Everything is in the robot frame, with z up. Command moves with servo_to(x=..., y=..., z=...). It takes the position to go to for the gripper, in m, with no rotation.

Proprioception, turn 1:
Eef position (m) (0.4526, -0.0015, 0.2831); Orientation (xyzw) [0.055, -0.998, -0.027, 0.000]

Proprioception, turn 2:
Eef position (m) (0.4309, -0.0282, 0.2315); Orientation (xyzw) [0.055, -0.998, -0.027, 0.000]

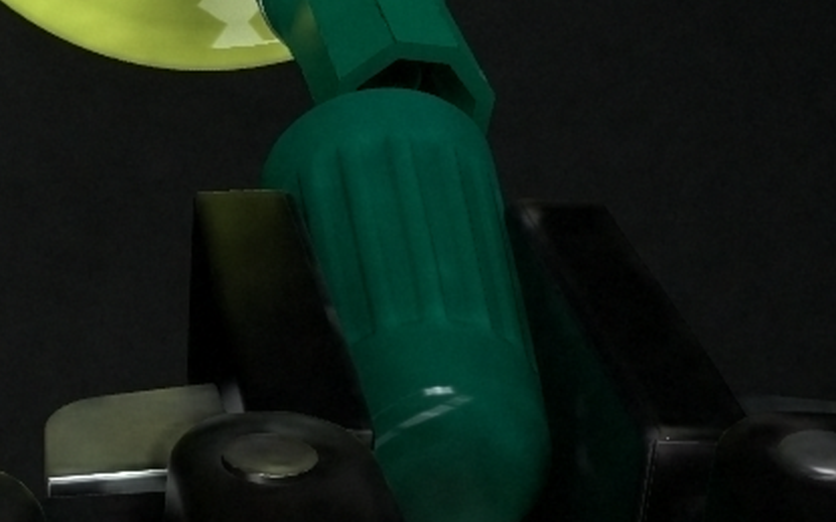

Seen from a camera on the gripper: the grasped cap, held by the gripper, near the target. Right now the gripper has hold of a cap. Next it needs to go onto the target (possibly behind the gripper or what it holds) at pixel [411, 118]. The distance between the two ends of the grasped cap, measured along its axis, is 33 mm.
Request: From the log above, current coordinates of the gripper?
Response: (0.4309, -0.0282, 0.2315)

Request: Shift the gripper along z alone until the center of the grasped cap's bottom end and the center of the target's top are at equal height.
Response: servo_to(x=0.4309, y=-0.0282, z=0.2220)

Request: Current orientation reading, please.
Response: [0.055, -0.998, -0.027, 0.000]

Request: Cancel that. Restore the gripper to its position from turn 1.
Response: servo_to(x=0.4526, y=-0.0015, z=0.2831)
